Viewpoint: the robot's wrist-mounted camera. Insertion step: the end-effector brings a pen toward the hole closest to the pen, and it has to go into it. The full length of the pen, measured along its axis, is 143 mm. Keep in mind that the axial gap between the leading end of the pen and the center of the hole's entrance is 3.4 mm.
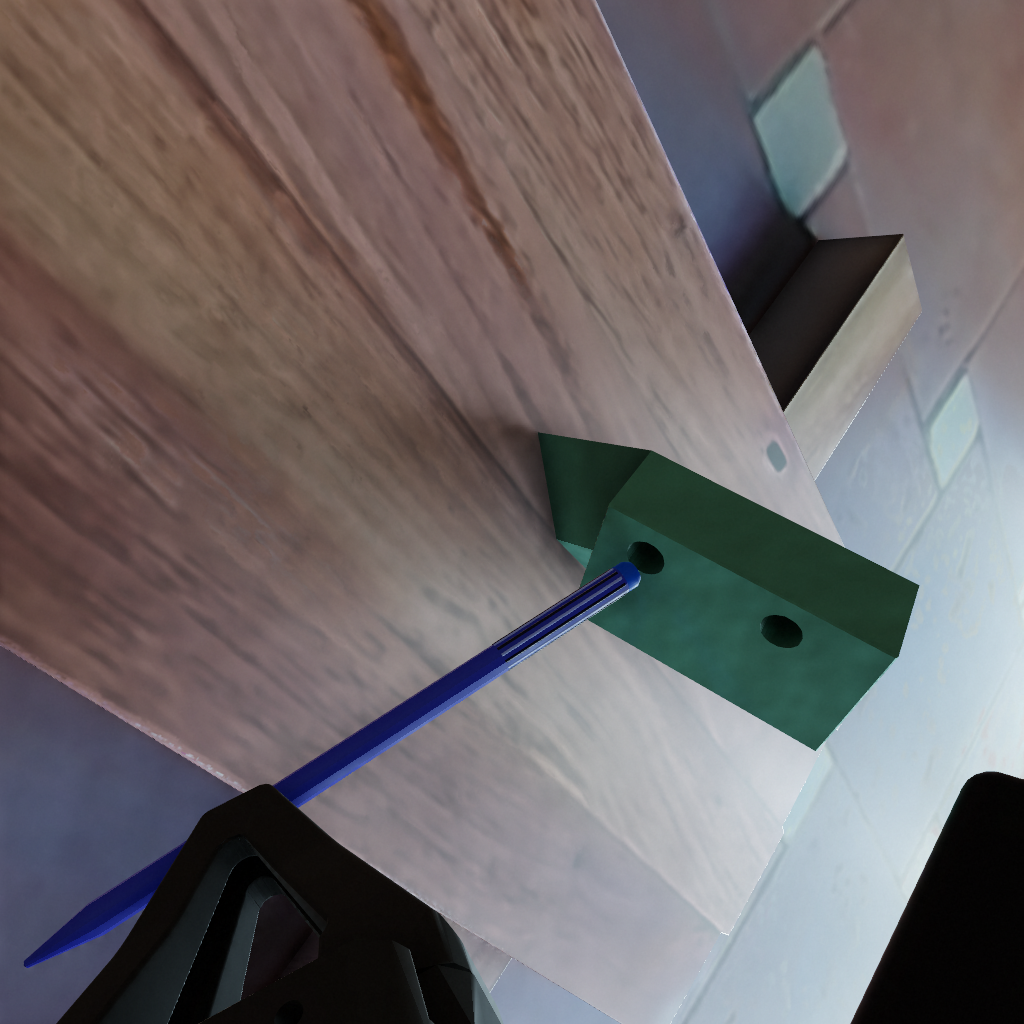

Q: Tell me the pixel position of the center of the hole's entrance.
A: (645, 558)

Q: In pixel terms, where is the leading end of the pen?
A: (634, 571)

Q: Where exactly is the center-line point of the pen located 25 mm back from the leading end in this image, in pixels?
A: (545, 628)

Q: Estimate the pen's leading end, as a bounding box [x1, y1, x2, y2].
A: [625, 558, 643, 583]

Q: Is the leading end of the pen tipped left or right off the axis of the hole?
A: Right

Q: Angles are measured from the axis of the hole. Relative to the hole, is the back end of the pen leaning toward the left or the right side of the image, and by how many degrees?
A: Toward the left side, 21 degrees

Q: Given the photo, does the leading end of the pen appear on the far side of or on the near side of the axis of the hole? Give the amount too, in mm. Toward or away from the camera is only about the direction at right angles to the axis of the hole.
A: 2.2 mm to the far side

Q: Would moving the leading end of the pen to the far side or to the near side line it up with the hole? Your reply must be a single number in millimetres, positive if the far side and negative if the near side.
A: -2.2

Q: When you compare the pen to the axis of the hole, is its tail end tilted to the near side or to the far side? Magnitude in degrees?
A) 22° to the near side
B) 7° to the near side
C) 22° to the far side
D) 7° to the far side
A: C

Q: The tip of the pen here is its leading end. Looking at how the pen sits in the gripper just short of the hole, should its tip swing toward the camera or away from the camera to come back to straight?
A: Its tip should swing 22° away from the camera.
